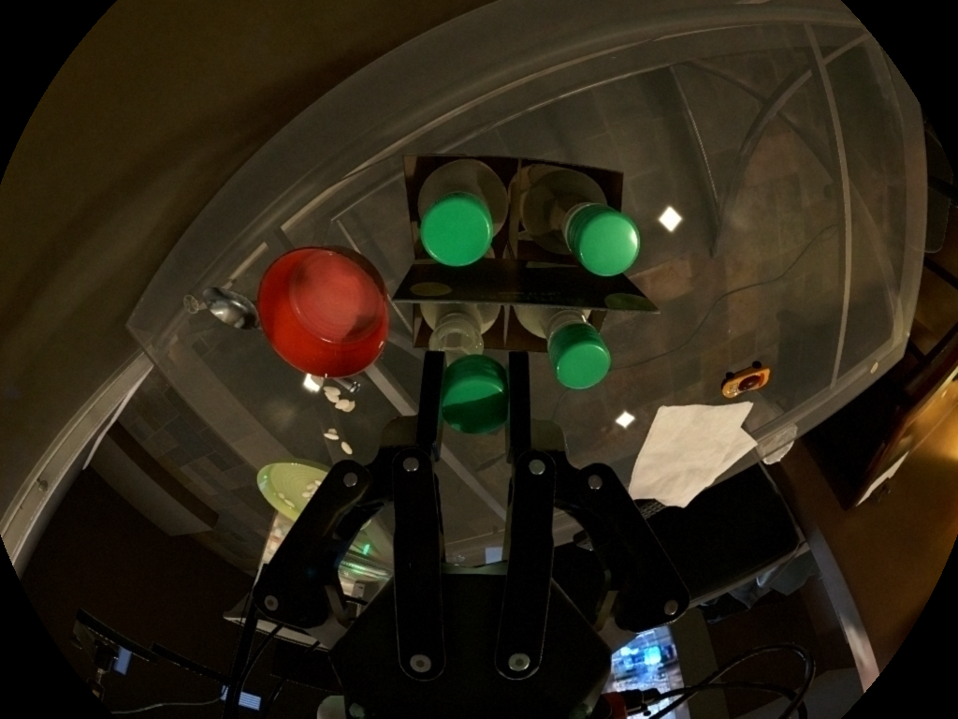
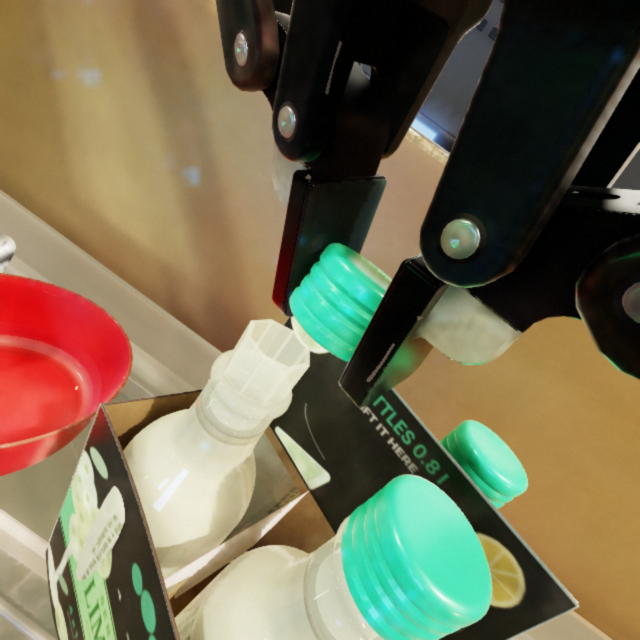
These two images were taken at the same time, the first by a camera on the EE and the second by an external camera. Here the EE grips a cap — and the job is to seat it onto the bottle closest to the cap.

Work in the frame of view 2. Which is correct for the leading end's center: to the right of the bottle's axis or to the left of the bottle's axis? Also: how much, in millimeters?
8.6 mm right
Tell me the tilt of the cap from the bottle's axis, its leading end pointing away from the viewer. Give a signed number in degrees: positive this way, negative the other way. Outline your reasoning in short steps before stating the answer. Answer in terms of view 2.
If it were straight, the cap would be seen about 65° from end-on
It's seen about 70° from end-on
Its back end leans 70 - 65 = 5° away from the viewer, so its leading end points toward the viewer
=> -5
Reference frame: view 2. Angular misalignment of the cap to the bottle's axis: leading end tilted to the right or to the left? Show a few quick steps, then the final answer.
Leading end at (330, 329)
10 mm back along its center line: (355, 298)
If it were straight, that would be at (354, 298)
The difference has a component of 1.9 px to the right
At about 4.23 px/mm, that's 1.9 / 4.23 = 0.4 mm
Its back end leans asin(0.4 / 10) = 2° that way, so its leading end points to the left
=> Left
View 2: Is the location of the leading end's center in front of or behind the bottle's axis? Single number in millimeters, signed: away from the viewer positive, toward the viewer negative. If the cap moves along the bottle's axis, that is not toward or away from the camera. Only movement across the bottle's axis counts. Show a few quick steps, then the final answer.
View 2: leading end at (330, 329), bottle at (280, 343)
View 1: leading end at (475, 382), bottle at (454, 366)
Let g be the gap along the axis, d the offset away from view 2's camera, and s the offset to the right in view 2
s ≈ 8.6 mm
In view 2 it looks 9.7 mm out along the axis: 0.85 g + 0.53 d - 0.03 s = 9.7
In view 1 it looks 5.6 mm out along the axis: 0.57 g - 0.67 d - 0.48 s = 5.6
Solving: g = 13.6 mm, d = -3.0 mm
=> -3.0
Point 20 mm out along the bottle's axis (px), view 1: (451, 395)
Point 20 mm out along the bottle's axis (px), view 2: (318, 286)
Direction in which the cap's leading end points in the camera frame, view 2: [-0.58, 0.74, 0.34]
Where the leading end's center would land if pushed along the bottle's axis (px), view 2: (302, 366)
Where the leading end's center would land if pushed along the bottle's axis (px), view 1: (475, 362)
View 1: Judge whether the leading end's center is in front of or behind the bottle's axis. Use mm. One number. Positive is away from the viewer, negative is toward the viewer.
-2.2
